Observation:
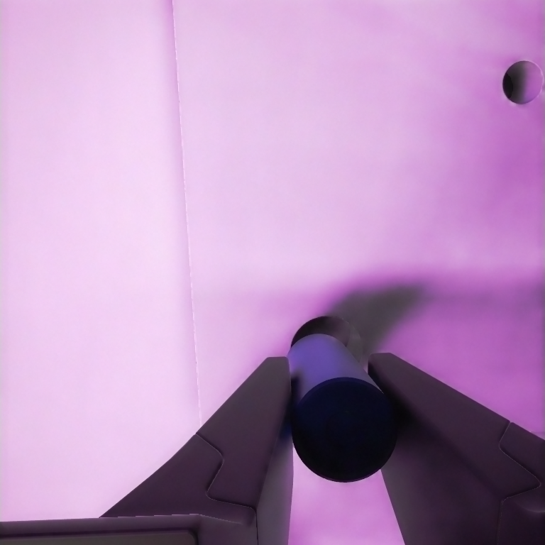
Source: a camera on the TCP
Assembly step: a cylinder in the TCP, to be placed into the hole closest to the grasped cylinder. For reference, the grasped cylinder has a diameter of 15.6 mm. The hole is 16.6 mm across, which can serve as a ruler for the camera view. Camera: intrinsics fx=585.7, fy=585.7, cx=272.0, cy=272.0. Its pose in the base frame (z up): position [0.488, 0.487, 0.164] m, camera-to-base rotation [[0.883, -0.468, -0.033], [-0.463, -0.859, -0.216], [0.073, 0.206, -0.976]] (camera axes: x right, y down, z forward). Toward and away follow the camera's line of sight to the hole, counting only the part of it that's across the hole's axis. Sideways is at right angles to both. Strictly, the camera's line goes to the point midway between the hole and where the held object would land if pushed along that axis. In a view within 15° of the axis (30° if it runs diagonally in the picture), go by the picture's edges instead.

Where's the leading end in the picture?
(318, 367)

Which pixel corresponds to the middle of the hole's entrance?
(326, 351)

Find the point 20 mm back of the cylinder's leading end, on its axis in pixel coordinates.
(326, 386)

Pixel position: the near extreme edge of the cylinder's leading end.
(304, 336)

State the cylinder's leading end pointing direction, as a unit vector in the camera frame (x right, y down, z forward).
[0.00, -0.03, 1.00]

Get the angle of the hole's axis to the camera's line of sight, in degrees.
22

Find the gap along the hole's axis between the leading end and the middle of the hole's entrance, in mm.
2.8

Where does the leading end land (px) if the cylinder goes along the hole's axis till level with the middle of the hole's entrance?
(316, 363)

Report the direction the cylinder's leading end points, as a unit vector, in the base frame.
[-0.02, -0.19, -0.98]

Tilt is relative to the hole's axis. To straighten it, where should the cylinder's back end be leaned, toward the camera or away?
It should be leaned away from the camera.

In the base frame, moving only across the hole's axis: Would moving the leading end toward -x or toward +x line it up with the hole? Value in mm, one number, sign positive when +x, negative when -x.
+3.4

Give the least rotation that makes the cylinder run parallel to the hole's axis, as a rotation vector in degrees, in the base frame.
[11, -1, 0]

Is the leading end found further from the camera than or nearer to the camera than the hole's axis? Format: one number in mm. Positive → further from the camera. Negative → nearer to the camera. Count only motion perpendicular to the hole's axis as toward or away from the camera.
+1.7

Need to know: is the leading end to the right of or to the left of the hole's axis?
Left

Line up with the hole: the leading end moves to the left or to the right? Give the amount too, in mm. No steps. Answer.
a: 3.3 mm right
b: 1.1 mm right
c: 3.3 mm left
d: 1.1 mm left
a
